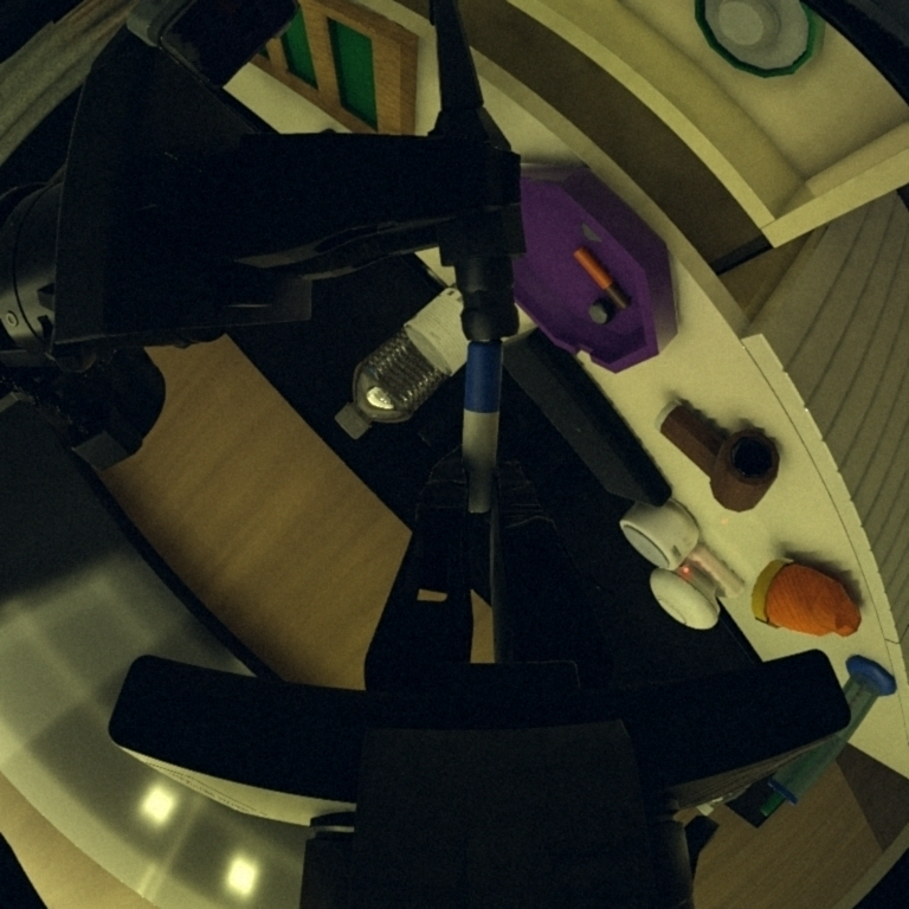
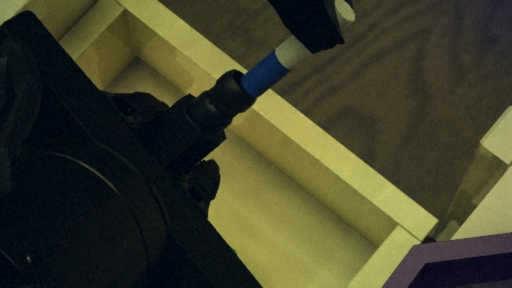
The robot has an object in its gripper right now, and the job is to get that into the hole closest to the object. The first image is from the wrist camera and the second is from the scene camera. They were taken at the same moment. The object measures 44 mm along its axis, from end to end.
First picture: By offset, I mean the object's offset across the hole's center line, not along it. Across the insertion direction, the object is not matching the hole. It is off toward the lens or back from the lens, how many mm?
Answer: Back from the lens, 2 mm.
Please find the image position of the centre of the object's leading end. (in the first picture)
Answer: [485, 342]
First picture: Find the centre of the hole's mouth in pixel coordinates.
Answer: [492, 337]
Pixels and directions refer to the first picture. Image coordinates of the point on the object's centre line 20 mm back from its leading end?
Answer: [481, 420]
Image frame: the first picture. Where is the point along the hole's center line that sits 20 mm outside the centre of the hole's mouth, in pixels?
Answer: [501, 416]
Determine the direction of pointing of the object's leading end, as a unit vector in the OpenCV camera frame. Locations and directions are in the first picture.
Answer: [0.04, -0.95, -0.32]
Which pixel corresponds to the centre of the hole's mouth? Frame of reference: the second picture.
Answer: [244, 84]
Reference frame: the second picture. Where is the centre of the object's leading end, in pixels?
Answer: [249, 87]
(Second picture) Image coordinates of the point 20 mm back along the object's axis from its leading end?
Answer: [291, 53]
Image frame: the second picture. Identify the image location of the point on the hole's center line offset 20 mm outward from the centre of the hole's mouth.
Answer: [289, 46]
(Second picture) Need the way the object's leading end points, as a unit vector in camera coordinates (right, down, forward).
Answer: [-0.67, 0.52, 0.52]
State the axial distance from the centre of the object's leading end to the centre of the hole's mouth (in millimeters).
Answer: 1
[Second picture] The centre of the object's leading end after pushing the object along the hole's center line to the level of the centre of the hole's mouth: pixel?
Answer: [247, 89]
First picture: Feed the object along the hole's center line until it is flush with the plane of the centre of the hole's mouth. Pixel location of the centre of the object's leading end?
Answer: [484, 337]
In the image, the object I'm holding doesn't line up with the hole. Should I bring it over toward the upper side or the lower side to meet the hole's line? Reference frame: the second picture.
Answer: upper
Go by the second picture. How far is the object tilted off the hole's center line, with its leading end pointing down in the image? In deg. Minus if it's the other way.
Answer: -1
